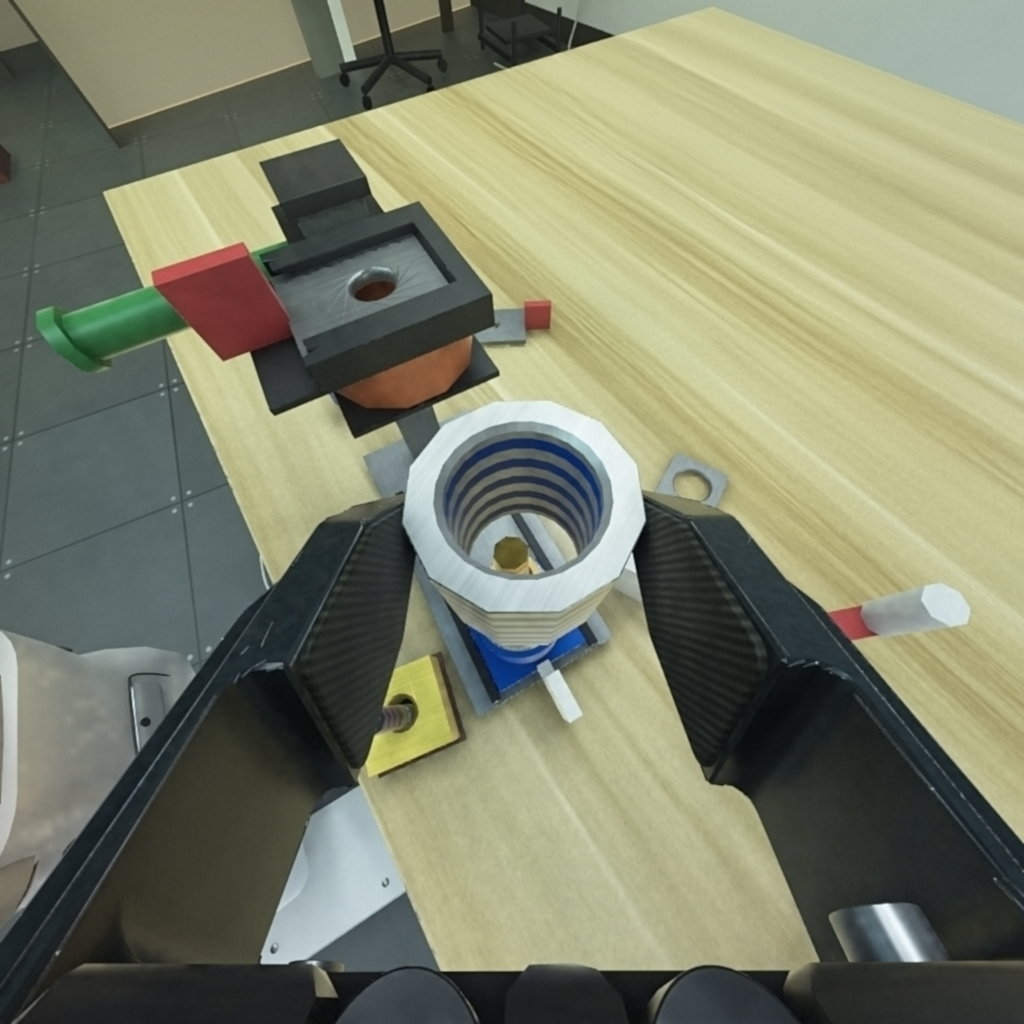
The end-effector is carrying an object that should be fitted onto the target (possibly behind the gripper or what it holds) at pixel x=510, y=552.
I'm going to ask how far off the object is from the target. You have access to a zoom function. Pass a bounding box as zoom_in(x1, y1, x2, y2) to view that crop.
zoom_in(390, 420, 660, 690)
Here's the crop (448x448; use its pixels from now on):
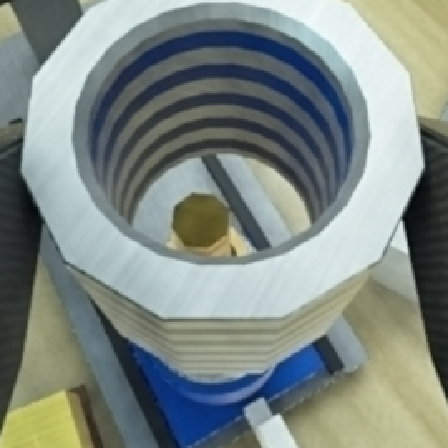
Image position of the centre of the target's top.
(200,220)
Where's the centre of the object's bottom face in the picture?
(221,238)
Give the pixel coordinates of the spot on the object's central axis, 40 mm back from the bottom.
(220,136)
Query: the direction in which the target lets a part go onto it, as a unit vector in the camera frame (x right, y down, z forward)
[0.04, 0.42, 0.91]
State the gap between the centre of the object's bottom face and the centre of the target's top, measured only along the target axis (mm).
10.9 mm
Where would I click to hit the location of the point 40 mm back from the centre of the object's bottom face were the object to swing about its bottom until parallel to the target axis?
(217,139)
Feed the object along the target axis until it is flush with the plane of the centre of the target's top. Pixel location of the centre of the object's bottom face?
(222,255)
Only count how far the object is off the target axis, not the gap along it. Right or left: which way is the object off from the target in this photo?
It's off to the right.
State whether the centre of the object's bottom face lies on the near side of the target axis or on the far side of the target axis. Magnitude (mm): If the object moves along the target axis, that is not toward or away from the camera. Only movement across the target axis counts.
near side, 7.5 mm
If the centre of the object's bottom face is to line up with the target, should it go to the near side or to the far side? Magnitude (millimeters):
far side, 7.5 mm
